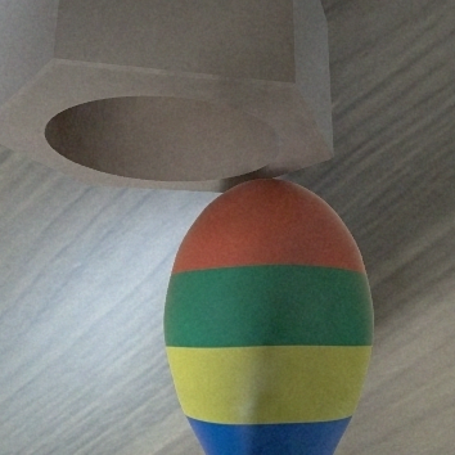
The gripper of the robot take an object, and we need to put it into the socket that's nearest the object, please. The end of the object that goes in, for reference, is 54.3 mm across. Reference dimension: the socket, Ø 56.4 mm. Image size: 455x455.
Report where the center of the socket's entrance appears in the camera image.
(167, 147)
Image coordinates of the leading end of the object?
(267, 182)
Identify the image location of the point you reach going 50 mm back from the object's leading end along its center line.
(269, 357)
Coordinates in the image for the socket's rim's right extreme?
(281, 149)
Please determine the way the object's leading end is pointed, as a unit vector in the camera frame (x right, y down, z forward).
[-0.01, -0.96, 0.29]
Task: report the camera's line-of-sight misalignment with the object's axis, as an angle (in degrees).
72 deg
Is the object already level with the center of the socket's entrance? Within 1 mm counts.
yes
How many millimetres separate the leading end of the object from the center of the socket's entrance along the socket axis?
0.4 mm
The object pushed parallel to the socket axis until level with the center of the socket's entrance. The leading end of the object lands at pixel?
(267, 180)
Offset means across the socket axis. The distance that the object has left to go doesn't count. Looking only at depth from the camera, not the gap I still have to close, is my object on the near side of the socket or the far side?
It's on the far side.
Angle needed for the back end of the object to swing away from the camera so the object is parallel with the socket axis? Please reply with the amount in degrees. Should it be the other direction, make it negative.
1
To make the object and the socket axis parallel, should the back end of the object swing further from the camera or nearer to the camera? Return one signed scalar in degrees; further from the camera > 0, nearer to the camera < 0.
1
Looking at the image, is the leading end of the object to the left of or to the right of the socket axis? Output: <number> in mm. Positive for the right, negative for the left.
27.0
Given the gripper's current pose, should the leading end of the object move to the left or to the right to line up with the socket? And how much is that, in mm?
left, 27.0 mm
